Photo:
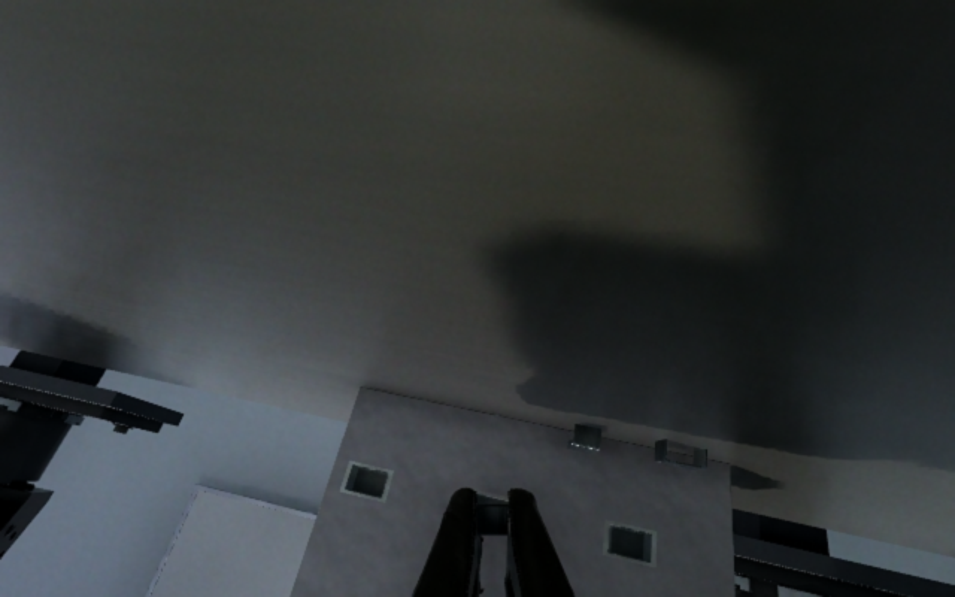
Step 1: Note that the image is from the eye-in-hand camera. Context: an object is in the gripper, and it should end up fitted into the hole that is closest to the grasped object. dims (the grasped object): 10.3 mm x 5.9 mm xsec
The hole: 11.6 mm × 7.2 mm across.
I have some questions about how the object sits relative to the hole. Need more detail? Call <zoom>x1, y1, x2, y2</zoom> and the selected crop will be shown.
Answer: <zoom>440, 447, 590, 597</zoom>
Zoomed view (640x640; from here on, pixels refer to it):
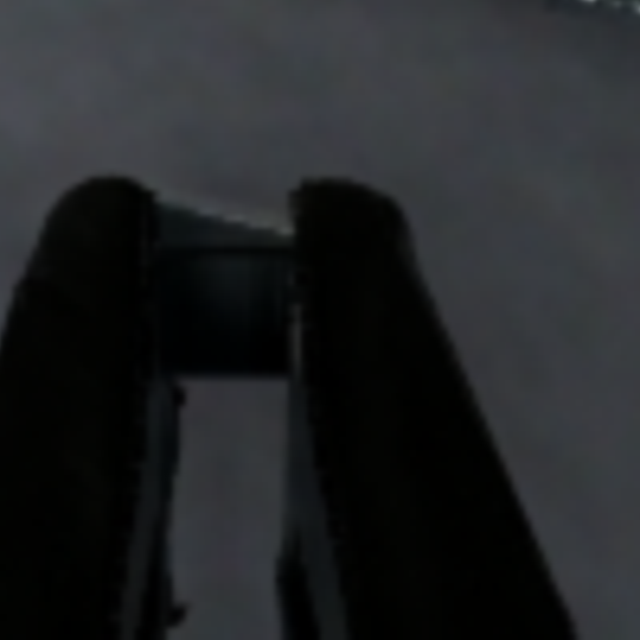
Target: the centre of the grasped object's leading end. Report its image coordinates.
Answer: (221, 304)
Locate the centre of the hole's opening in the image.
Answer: (228, 274)
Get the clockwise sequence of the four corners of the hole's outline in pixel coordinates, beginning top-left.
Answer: (155, 198), (322, 237), (303, 353), (132, 313)
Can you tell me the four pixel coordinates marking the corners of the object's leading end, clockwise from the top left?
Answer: (126, 244), (315, 244), (318, 366), (125, 366)
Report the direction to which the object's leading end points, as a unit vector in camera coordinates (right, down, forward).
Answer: [0.02, 0.38, 0.93]
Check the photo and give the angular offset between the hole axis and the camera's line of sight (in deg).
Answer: 1
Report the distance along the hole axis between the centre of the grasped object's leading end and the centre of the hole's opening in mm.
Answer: Can't tell exactly from nearly end-on: about 22 to 37 mm. A look from the side would settle it.
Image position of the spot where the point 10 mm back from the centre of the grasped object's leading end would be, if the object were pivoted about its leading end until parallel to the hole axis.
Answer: (219, 304)
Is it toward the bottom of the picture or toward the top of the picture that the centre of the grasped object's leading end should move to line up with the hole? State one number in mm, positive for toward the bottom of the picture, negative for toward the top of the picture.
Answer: -1.8
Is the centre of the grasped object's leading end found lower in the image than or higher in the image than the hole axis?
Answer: lower
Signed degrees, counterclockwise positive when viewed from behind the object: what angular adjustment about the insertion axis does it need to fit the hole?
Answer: -12
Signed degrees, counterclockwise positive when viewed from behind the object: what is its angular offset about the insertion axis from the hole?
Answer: +12
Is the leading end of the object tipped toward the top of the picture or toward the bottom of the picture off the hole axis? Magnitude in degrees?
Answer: 4° up
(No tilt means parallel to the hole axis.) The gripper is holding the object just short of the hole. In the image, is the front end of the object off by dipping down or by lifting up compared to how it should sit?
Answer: up
